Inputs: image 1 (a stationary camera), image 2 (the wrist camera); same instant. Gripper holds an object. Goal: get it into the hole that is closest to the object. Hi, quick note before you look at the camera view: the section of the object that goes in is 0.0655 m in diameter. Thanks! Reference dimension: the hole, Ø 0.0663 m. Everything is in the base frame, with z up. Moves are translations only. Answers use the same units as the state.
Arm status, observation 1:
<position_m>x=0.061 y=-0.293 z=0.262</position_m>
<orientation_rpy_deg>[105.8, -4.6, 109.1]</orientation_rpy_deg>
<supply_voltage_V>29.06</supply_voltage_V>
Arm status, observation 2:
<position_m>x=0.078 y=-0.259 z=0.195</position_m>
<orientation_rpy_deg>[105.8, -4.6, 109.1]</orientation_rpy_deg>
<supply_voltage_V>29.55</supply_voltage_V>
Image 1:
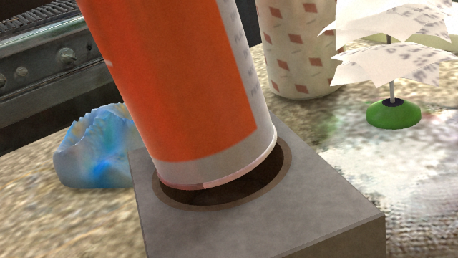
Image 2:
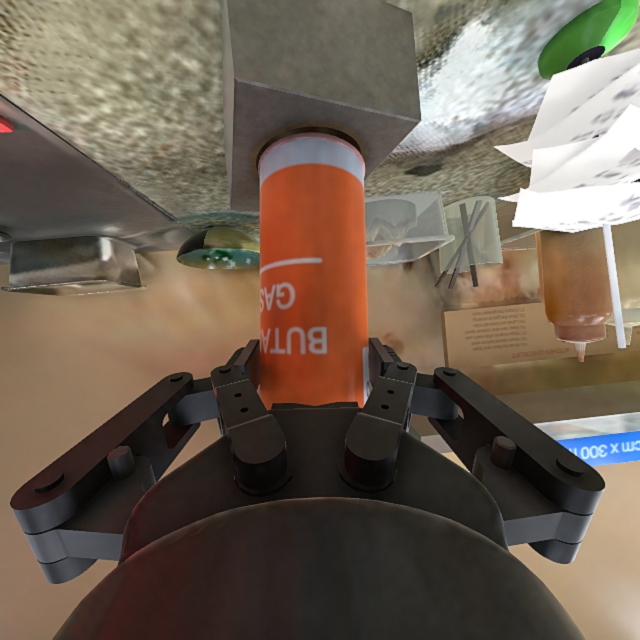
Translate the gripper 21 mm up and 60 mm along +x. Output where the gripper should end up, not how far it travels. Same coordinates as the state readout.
x=0.138 y=-0.259 z=0.216
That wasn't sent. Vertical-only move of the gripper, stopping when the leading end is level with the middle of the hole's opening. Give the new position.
x=0.078 y=-0.259 z=0.188
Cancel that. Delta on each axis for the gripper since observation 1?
x=0.017 y=0.034 z=-0.067
